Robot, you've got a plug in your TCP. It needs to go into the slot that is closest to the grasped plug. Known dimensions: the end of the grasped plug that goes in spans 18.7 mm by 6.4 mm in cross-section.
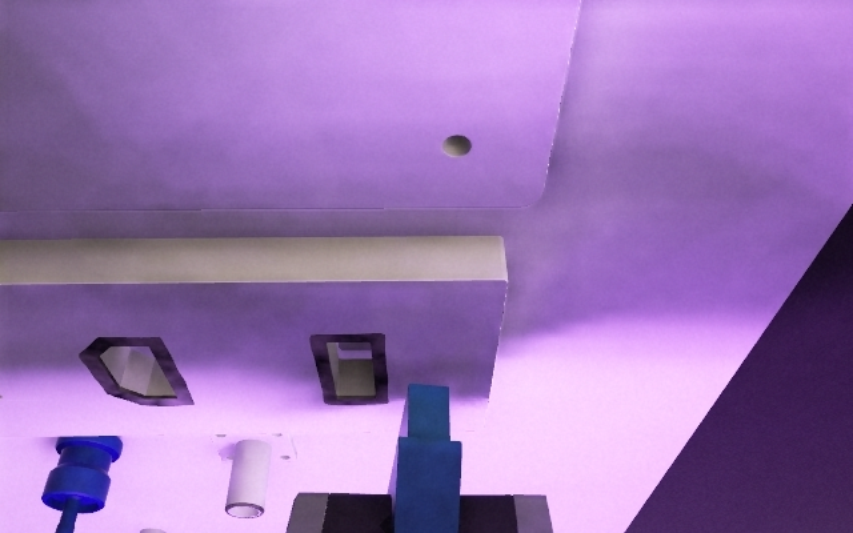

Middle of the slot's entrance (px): [352, 372]
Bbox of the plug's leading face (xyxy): [395, 383, 449, 450]
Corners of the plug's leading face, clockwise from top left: [409, 383], [449, 386], [431, 450], [395, 448]
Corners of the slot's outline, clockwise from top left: [324, 342], [370, 341], [376, 399], [335, 399]
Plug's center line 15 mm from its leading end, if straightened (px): [422, 508]
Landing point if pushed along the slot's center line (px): [420, 372]

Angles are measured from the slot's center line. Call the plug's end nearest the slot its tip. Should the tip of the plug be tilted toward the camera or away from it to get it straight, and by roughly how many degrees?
Toward the camera, 8°

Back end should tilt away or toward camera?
away

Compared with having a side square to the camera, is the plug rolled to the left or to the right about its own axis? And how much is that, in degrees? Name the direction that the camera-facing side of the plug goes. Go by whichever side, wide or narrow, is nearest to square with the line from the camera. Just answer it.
Right, 7 degrees

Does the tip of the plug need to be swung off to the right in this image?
No.

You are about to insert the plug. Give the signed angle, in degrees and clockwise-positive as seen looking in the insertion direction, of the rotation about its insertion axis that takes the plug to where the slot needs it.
-8°

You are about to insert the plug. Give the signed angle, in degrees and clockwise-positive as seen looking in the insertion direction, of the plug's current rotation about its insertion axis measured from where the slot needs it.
+8°
